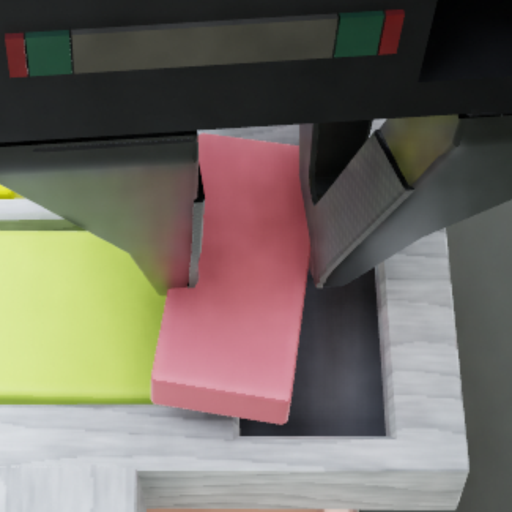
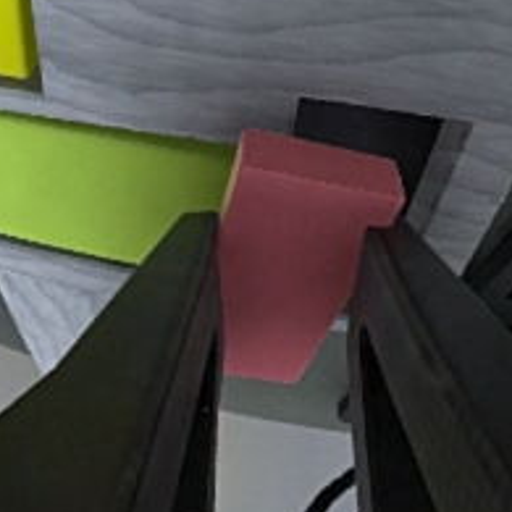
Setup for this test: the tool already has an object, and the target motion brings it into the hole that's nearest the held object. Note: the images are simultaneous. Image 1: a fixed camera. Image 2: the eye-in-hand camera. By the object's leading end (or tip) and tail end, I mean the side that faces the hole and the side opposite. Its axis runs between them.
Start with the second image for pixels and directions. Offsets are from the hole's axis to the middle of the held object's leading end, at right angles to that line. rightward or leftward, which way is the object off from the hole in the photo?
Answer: leftward
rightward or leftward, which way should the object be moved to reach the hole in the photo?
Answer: rightward
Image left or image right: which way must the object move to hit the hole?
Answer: Image right
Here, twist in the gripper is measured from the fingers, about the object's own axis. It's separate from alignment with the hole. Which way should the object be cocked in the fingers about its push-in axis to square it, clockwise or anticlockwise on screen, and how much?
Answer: anticlockwise, 14°
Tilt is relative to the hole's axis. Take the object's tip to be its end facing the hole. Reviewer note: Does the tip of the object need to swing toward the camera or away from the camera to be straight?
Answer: The tip needs to swing 4° toward the camera.
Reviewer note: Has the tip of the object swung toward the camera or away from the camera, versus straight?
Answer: The tip has swung 4° away from the camera.
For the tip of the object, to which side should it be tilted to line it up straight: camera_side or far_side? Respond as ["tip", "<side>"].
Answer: ["tip", "camera_side"]
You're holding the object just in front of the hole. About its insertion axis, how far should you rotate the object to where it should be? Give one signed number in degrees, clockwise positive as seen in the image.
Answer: -8°
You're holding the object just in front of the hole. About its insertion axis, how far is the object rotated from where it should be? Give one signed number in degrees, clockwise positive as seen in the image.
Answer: +8°
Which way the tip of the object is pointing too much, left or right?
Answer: It points too much to the left.
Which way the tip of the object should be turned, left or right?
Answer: It should be turned to the right.
